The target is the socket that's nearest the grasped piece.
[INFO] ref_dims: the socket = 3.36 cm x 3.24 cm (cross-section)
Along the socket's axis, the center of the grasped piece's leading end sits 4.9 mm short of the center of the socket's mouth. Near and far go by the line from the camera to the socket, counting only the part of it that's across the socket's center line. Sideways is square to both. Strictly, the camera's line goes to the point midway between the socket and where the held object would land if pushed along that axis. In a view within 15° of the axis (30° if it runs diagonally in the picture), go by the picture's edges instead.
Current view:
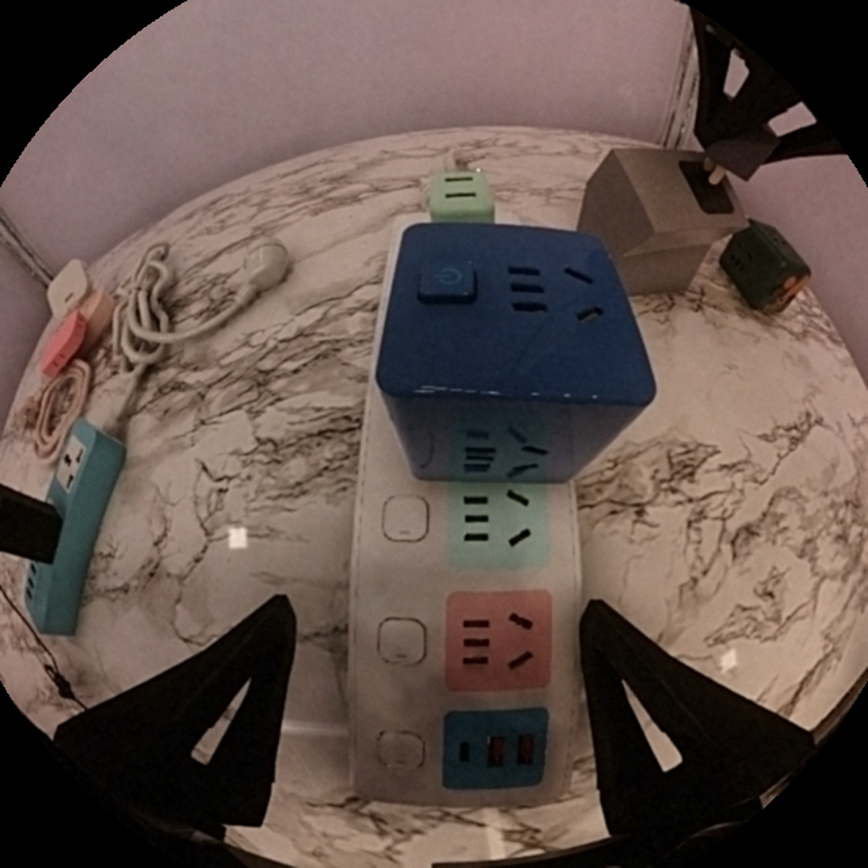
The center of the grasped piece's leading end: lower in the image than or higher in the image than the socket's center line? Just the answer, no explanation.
higher
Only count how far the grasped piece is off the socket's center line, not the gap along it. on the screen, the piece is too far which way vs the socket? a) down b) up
b
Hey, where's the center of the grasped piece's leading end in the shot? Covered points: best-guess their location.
[708, 176]
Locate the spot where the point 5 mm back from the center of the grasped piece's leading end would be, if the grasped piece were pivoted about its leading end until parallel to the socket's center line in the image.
[713, 172]
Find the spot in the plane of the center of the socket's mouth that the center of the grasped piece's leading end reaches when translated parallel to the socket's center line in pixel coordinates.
[703, 179]
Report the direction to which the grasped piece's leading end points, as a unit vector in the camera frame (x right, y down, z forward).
[0.04, 0.16, 0.99]
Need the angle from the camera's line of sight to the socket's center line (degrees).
54°
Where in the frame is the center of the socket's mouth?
[707, 186]
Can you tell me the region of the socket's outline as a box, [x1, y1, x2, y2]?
[675, 160, 736, 214]
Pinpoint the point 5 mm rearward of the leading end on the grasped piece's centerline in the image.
[712, 170]
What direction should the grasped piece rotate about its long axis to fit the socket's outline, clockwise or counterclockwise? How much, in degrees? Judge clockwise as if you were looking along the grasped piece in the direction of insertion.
counterclockwise, 32°
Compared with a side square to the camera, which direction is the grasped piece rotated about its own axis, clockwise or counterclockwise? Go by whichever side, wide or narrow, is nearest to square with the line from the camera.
counterclockwise
